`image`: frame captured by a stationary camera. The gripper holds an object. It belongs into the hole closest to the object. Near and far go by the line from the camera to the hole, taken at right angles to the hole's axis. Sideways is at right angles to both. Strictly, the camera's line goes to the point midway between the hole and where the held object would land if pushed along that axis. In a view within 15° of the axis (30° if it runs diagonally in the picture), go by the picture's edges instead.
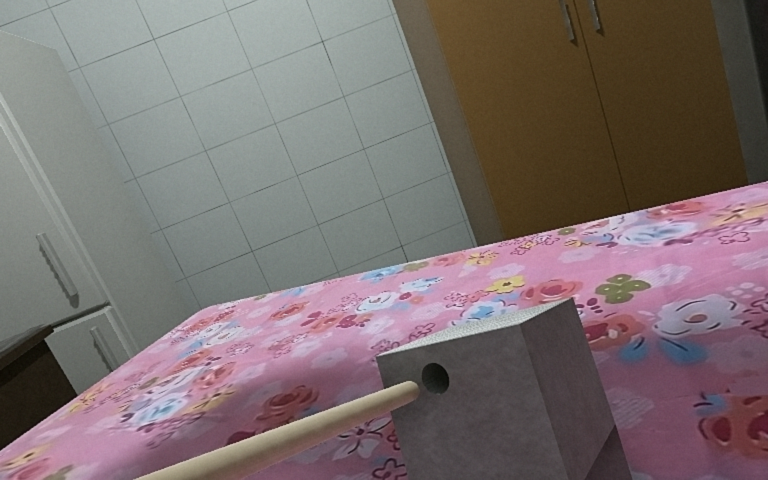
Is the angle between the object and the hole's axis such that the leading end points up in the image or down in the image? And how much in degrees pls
3° down
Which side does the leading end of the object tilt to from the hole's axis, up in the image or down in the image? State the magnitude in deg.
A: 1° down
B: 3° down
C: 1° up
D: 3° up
B
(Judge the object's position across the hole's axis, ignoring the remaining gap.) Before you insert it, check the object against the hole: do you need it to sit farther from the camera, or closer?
Closer
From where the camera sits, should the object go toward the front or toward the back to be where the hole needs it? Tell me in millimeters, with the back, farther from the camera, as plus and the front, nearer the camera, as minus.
-5.9 mm
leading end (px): (413, 389)
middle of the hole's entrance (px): (435, 378)
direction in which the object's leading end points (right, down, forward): [0.59, 0.03, 0.81]
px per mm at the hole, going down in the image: 4.5
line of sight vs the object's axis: 36°
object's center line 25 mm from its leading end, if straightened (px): (346, 425)
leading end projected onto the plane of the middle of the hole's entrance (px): (416, 387)
